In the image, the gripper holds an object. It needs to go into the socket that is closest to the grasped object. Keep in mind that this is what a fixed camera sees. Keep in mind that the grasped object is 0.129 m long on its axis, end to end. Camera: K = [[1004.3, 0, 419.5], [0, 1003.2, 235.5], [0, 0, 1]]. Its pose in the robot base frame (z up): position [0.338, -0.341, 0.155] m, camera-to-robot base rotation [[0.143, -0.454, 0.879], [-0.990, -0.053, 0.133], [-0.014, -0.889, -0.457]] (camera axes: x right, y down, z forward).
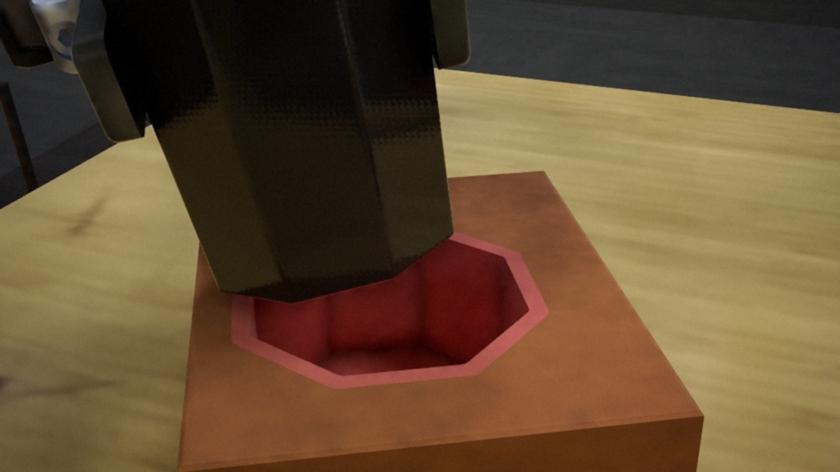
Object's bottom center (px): [335, 247]
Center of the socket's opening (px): [385, 294]
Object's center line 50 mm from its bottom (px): [277, 22]
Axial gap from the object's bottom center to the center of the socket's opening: 8.1 mm

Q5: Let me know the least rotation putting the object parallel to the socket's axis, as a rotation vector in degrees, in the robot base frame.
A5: [11, -3, 0]

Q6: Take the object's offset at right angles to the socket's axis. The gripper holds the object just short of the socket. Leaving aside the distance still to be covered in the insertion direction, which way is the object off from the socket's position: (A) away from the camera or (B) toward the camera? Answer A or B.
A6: A

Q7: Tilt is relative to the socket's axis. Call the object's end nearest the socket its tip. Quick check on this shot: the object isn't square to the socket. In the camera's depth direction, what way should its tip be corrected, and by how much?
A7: Away from the camera, 6°

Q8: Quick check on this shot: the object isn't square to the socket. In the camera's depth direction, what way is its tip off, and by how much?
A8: Toward the camera, 6°

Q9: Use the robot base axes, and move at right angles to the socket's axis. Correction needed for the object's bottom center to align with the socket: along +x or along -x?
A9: -x

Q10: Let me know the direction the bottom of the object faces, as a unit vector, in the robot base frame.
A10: [-0.06, -0.20, -0.98]

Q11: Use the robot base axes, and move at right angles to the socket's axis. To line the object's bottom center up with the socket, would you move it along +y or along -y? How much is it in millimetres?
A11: -y, 11.8 mm
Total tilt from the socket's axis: 12 deg
